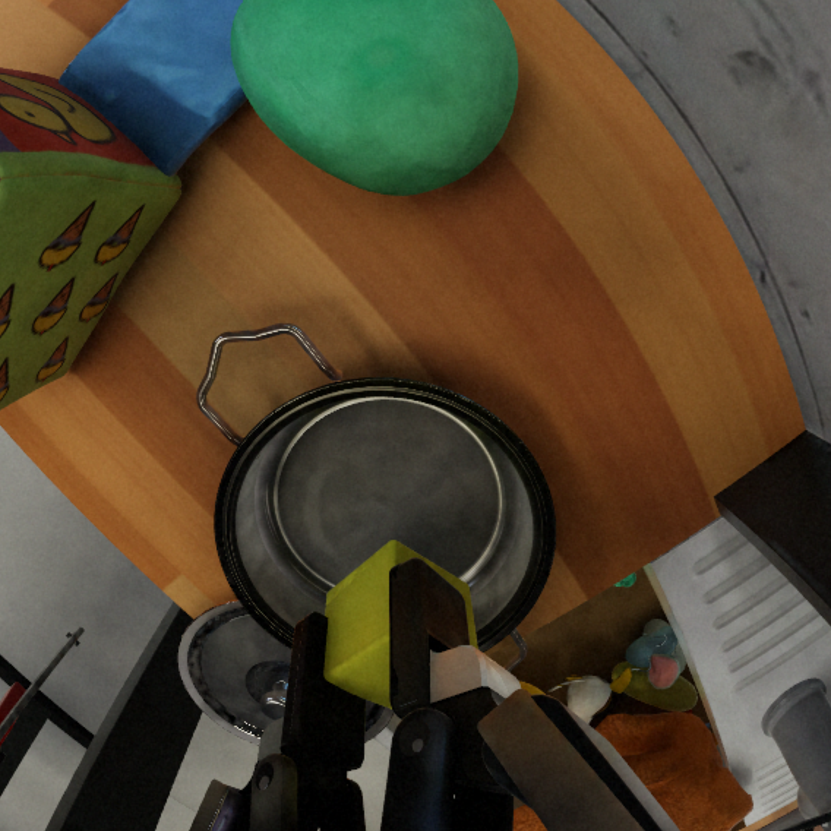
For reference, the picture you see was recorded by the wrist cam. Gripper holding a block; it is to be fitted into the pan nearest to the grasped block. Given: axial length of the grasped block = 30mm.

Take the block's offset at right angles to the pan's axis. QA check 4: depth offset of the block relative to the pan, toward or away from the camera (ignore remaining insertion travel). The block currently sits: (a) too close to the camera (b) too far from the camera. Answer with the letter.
b
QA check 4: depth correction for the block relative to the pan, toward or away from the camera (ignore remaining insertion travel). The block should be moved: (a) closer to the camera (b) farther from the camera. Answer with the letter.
a
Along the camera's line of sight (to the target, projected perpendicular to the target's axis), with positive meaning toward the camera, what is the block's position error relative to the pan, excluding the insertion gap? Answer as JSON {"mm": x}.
{"mm": -6.1}
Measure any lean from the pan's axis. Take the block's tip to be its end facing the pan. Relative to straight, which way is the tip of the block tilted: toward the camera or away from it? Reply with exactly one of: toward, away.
toward
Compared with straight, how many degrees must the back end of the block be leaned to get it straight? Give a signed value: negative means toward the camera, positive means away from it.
-15°
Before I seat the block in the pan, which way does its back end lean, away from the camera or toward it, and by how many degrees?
Away from the camera, by 15 degrees.
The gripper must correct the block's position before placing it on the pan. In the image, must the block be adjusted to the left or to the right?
To the left
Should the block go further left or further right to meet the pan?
left
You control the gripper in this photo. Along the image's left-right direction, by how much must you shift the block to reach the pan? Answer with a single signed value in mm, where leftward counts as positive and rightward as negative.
+5.3 mm
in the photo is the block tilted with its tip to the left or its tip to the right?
left
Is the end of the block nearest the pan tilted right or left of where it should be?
left
